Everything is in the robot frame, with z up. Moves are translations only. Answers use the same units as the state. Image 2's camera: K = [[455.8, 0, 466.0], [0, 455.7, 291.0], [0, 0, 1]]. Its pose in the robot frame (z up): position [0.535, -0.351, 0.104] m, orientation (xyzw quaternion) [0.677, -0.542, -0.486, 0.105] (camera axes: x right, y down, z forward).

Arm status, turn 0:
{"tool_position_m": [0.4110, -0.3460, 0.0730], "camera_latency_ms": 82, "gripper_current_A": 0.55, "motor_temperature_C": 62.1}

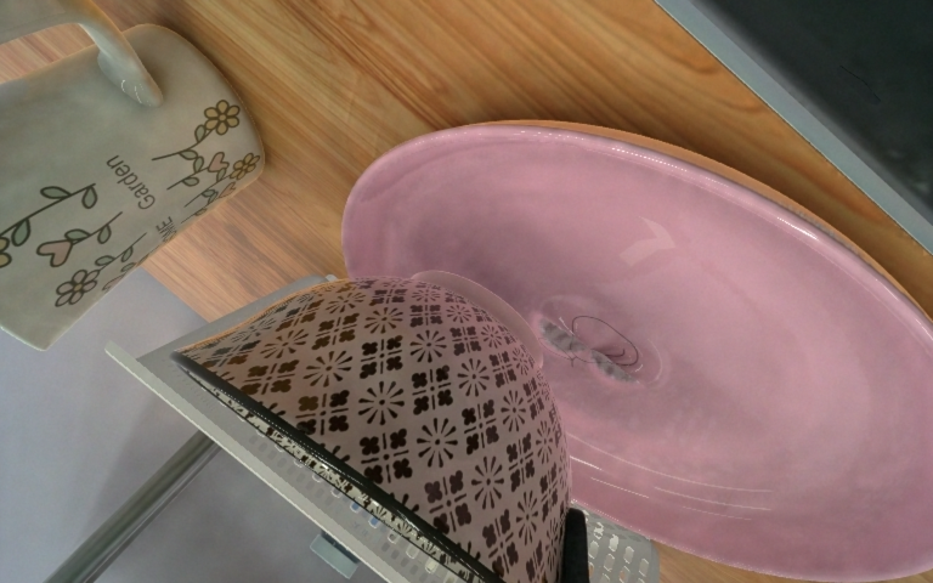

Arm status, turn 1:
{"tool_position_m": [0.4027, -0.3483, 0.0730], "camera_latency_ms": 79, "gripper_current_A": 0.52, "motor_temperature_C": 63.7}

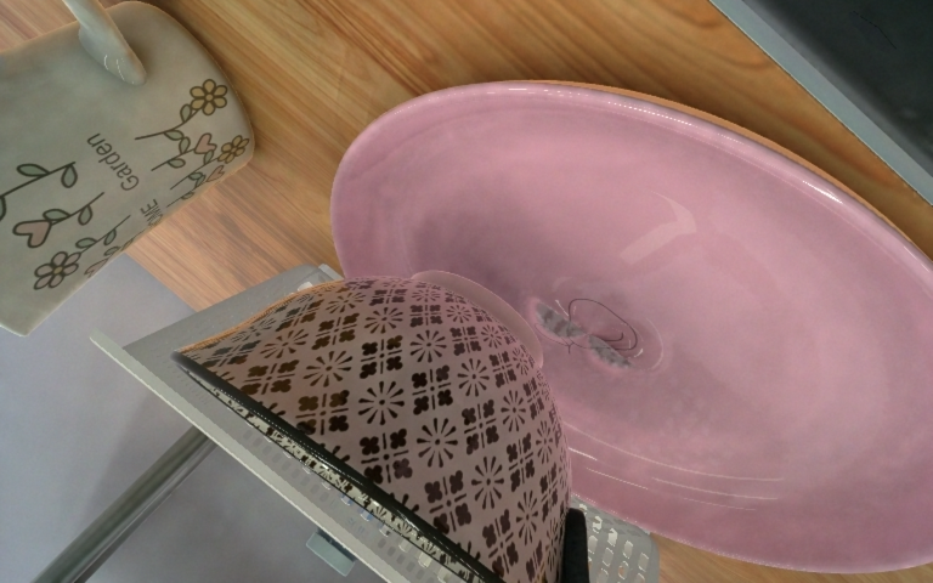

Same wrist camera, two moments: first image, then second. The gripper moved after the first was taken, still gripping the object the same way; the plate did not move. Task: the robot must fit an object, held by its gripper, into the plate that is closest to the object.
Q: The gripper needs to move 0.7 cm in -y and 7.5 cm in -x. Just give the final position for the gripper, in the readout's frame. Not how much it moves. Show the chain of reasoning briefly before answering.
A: Now at [0.4027, -0.3483, 0.0730]
Move by [-0.0750, -0.0070, 0.0000]
x: 0.4027 - 0.0750 = 0.3277
y: -0.3483 - 0.0070 = -0.3553
z: 0.0730 + 0.0000 = 0.0730
Answer: [0.3277, -0.3553, 0.0730]
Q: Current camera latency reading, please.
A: 79 ms
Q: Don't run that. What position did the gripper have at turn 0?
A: [0.4110, -0.3460, 0.0730]
